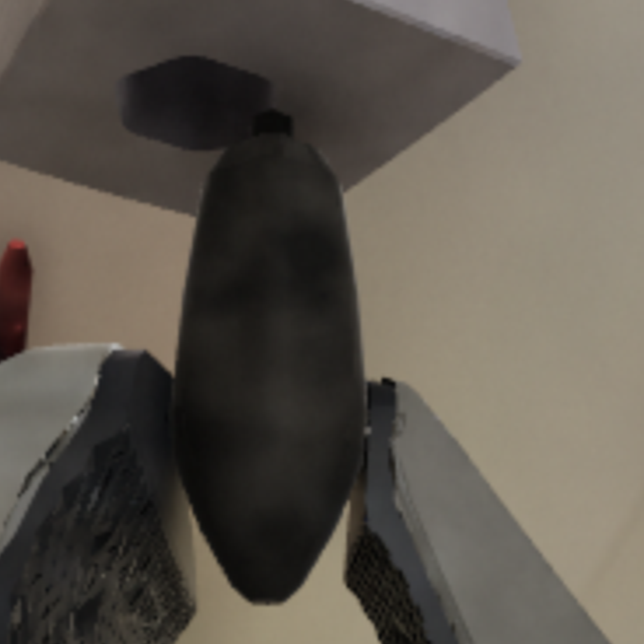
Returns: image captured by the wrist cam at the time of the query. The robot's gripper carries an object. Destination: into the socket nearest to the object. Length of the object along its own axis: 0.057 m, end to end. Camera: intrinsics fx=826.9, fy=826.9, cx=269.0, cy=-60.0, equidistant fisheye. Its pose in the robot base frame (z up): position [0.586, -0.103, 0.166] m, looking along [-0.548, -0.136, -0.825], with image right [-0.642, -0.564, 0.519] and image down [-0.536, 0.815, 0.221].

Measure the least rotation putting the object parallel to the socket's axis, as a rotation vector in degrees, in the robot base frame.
[-6, -6, 6]

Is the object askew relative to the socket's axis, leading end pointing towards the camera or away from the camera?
away

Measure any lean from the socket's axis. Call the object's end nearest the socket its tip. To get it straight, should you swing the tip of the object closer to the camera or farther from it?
closer

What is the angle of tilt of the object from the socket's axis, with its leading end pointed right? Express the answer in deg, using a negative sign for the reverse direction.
2

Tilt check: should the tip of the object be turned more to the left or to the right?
left

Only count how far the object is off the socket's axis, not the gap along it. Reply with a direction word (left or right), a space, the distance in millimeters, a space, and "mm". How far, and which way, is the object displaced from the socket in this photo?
right 9.4 mm

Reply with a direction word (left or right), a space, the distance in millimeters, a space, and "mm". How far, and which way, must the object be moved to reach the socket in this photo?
left 9.4 mm

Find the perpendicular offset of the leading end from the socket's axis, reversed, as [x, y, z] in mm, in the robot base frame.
[7.8, 4.1, -3.7]

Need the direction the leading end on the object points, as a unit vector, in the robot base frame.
[-0.15, -0.58, -0.80]
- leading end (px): (272, 124)
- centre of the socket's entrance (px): (196, 107)
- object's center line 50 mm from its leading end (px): (267, 529)

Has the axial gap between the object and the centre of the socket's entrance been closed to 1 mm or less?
yes
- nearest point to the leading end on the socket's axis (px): (196, 114)
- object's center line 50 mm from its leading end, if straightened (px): (277, 543)
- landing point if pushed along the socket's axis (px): (272, 118)
